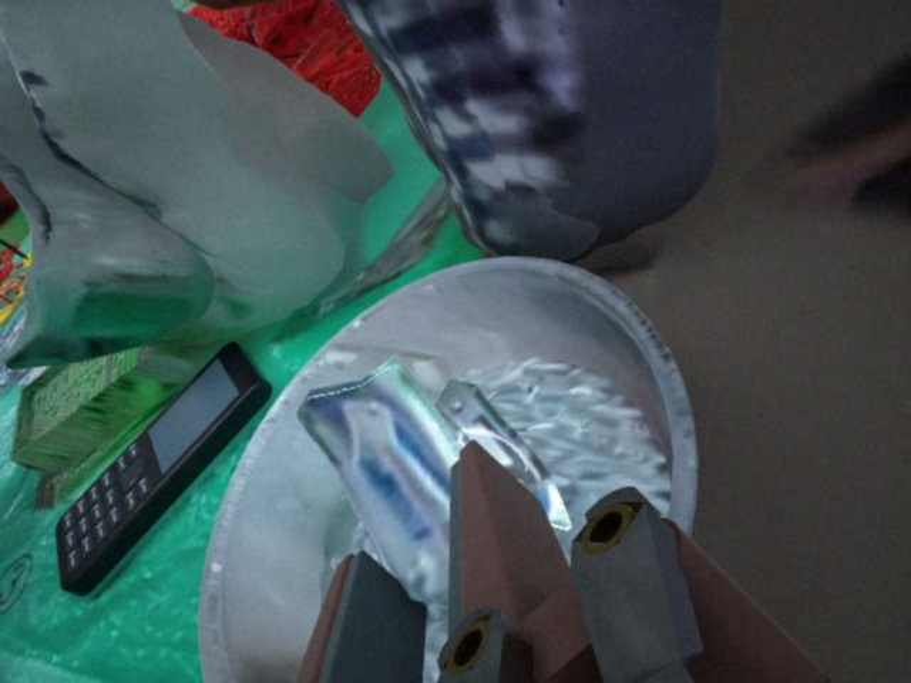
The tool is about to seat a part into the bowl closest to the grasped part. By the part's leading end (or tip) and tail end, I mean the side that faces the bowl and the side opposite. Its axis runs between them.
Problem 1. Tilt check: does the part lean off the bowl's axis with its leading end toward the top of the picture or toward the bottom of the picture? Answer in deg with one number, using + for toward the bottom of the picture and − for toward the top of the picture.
-11
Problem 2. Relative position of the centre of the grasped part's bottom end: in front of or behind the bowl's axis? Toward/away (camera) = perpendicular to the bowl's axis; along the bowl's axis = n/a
In front
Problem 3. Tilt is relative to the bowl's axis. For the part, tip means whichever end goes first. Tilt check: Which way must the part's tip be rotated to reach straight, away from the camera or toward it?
The tip must be rotated 13° toward the camera.
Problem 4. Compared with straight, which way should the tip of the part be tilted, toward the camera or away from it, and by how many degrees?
Toward the camera, 13°
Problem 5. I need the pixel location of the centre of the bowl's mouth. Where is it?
[407, 478]
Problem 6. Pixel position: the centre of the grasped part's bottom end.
[412, 486]
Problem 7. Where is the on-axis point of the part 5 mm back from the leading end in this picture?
[400, 483]
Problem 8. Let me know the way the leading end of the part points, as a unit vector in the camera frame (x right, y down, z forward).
[0.47, 0.33, 0.82]
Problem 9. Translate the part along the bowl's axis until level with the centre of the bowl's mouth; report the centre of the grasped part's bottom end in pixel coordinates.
[444, 509]
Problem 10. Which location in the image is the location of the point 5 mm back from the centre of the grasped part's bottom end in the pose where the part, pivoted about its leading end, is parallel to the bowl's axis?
[400, 477]
